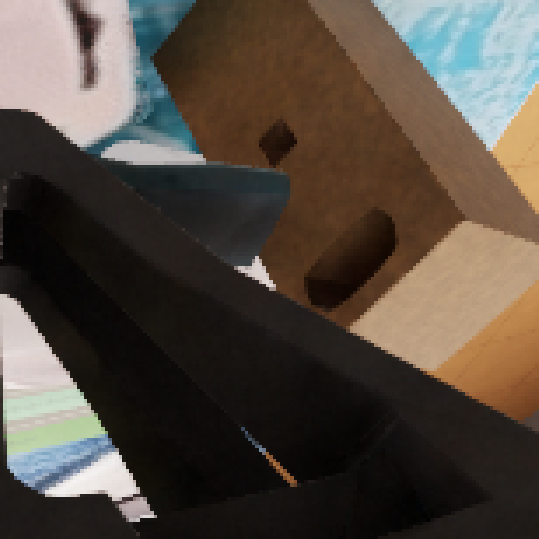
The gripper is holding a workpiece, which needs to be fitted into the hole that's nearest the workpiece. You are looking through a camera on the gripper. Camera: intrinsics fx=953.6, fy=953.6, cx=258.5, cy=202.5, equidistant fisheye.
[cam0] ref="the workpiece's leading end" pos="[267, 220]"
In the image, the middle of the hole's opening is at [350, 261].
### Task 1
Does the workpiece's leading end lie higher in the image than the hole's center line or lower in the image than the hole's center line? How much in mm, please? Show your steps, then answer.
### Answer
Leading end at [267, 220], hole at [350, 261]
Gap along the axis ≈ 24.5 mm
Pushed straight in, it lands at [366, 244]
Its miss has a component of 19.6 px up in the image
Scale that way ≈ 6.11 px/mm
Offset = 19.6 / 6.11 = 3.2 mm
Answer: 3.2 mm higher

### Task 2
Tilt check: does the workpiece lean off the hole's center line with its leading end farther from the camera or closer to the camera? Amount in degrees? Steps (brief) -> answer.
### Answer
Leading end at [267, 220]
10 mm back along its center line: [204, 210]
If it were straight, that would be at [218, 208]
The difference has a component of 16.2 px farther from the camera
At about 5.05 px/mm, that's 16.2 / 5.05 = 3.2 mm
Its back end leans asin(3.2 / 10) = 19° that way, so its leading end points closer to the camera
Answer: 19 degrees closer

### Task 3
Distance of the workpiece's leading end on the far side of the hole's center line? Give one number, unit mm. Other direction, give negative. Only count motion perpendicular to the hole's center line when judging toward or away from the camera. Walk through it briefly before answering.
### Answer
Leading end at [267, 220], hole at [350, 261]
Gap along the axis ≈ 24.5 mm
Pushed straight in, it lands at [366, 244]
Its miss has a component of 11.6 px closer to the camera
Scale that way ≈ 4.87 px/mm
Offset = 11.6 / 4.87 = 2.4 mm
Answer: -2.4
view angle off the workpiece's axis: 62 degrees
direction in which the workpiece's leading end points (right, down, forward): [0.87, 0.15, 0.47]
